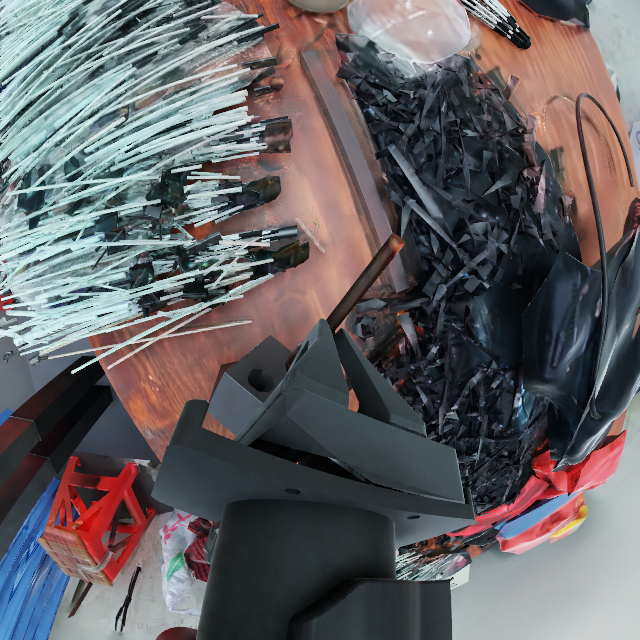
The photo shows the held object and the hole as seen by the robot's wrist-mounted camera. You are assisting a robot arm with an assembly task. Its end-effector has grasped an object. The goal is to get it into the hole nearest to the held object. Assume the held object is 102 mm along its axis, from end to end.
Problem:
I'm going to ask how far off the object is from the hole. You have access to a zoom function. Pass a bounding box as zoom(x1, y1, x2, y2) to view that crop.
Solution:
zoom(210, 260, 390, 440)
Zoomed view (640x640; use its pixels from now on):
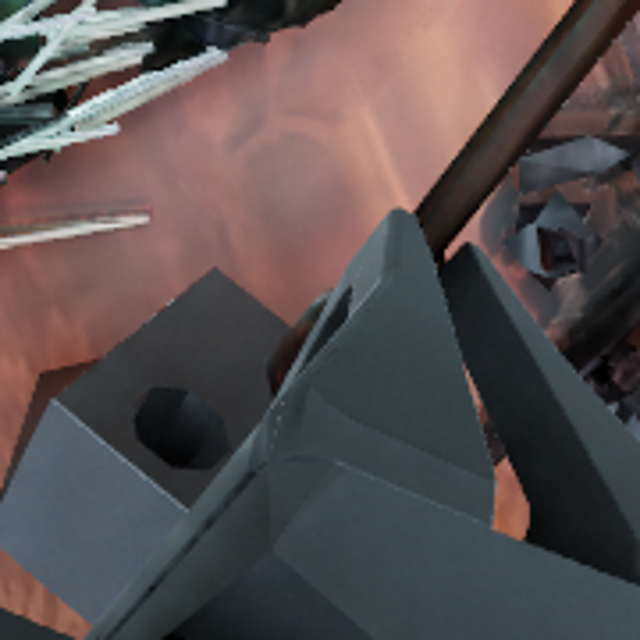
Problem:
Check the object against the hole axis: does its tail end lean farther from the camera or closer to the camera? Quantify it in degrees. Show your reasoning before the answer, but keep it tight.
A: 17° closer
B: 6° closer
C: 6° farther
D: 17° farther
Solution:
If it were straight, the object would be seen about 50° from end-on
It's seen about 44° from end-on
Its tail end leans 50 - 44 = 6° closer to the camera, so its leading end points farther from the camera
Final answer: B
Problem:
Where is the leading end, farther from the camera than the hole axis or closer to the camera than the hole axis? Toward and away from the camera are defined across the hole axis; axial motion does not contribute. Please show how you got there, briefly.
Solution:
Leading end at [300, 394], hole at [180, 427]
Gap along the axis ≈ 26.2 mm
Pushed straight in, it lands at [238, 480]
Its miss has a component of 11.2 px closer to the camera
Scale that way ≈ 3.74 px/mm
Offset = 11.2 / 3.74 = 3.0 mm
Final answer: closer
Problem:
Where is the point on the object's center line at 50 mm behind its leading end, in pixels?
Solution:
[451, 203]
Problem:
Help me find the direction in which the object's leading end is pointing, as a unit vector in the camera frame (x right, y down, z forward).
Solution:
[-0.49, 0.65, 0.58]
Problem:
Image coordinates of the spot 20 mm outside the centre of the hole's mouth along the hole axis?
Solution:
[223, 360]
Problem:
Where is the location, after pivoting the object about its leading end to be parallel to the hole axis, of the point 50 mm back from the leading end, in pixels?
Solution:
[451, 183]
